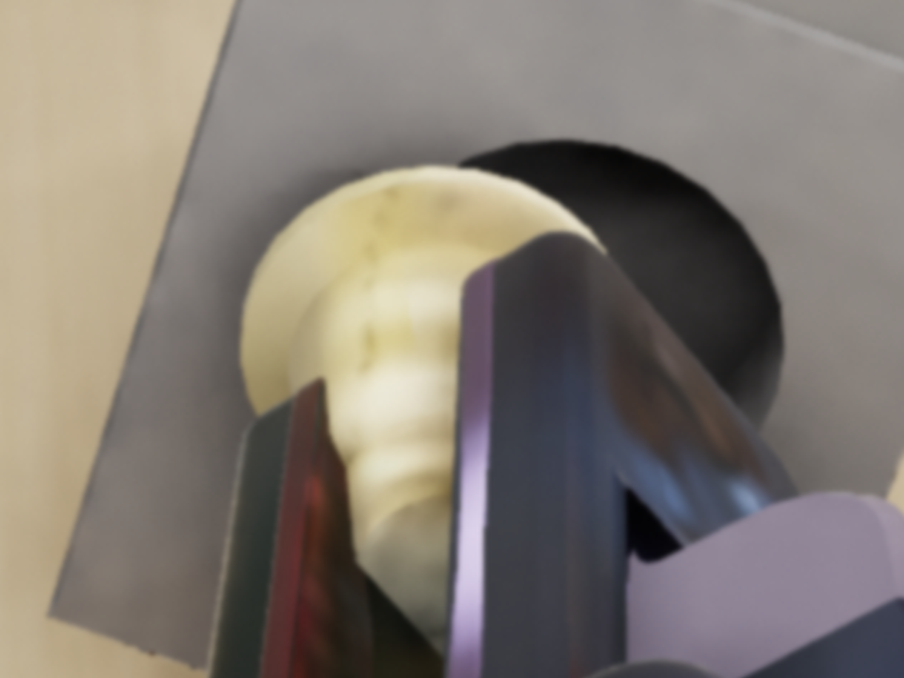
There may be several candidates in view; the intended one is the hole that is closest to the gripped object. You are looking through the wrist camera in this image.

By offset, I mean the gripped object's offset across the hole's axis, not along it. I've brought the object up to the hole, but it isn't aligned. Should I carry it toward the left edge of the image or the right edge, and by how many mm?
The right edge, 6.9 mm
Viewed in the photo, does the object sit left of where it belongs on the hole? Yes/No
Yes
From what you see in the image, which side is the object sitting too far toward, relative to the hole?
The left
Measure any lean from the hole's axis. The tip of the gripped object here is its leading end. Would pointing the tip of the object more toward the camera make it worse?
Yes
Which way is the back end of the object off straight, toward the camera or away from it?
Away from the camera, by 4°.
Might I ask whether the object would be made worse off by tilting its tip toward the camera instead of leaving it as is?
Yes
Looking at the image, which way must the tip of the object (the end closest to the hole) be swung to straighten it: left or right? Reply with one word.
right
